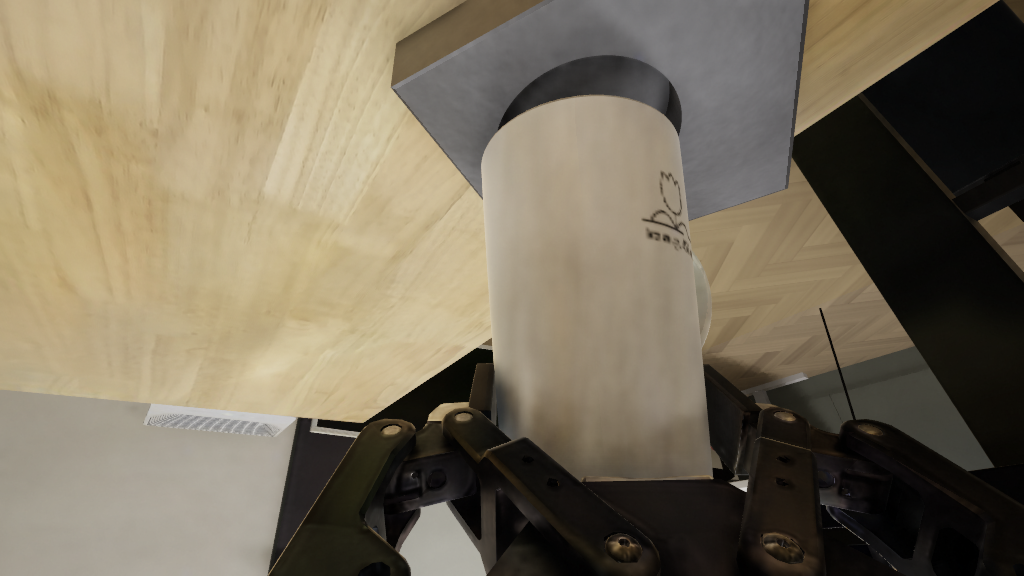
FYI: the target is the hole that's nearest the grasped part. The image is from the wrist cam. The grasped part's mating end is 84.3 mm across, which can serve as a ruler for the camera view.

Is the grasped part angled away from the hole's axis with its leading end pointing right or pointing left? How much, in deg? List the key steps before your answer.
Leading end at (576, 166)
50 mm back along its center line: (585, 272)
If it were straight, that would be at (597, 258)
The difference has a component of 15.0 px left
At about 2.62 px/mm, that's 15.0 / 2.62 = 5.7 mm
Its rear end leans asin(5.7 / 50) = 7° that way, so its leading end points right
Answer: Right, 7°
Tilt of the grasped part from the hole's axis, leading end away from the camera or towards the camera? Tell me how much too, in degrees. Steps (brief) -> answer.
If it were straight, the grasped part would be seen about 44° from end-on
It's seen about 55° from end-on
Its rear end leans 55 - 44 = 11° away from the camera, so its leading end points towards the camera
Answer: Towards, 11°
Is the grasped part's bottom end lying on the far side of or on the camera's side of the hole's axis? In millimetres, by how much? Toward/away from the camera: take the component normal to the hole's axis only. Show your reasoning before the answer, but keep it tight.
Leading end at (576, 166), hole at (586, 146)
Gap along the axis ≈ 19.3 mm
Pushed straight in, it lands at (570, 137)
Its miss has a component of 13.8 px towards the camera
Scale that way ≈ 1.67 px/mm
Offset = 13.8 / 1.67 = 8.3 mm
Answer: Camera's side, 8.3 mm
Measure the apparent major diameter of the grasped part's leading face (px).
199 px
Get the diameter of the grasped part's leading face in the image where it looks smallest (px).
118 px
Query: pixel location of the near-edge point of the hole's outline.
(567, 62)
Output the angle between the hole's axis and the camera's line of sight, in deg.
42°
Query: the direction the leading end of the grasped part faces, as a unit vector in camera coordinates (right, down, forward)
[-0.02, -0.94, 0.33]
